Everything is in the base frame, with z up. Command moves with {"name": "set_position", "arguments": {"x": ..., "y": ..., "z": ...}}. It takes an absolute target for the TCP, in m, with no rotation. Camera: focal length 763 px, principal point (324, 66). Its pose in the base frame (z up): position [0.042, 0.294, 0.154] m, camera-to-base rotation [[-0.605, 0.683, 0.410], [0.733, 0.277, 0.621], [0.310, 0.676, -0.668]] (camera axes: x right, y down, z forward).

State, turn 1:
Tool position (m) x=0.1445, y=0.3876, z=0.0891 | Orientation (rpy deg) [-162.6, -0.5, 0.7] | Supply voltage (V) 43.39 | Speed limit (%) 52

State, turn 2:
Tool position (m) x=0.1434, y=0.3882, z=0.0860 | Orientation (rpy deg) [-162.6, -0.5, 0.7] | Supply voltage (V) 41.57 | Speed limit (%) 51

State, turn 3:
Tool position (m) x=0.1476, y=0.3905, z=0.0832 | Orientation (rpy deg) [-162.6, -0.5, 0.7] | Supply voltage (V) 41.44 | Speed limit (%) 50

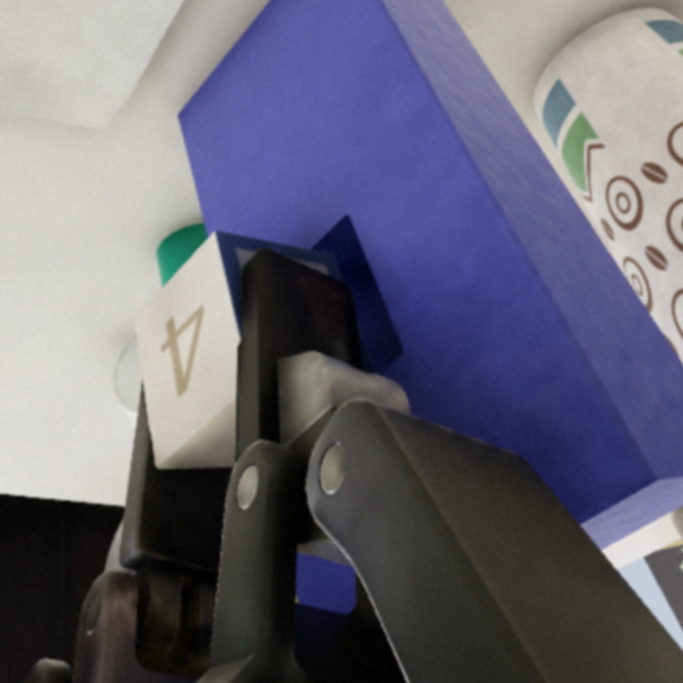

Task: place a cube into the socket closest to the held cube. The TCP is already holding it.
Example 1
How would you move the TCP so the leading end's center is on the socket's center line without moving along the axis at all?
{"name": "set_position", "arguments": {"x": 0.1413, "y": 0.3905, "z": 0.0787}}
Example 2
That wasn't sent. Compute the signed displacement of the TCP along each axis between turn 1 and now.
x=0.0031, y=0.0029, z=-0.0059
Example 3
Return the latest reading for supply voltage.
41.44 V
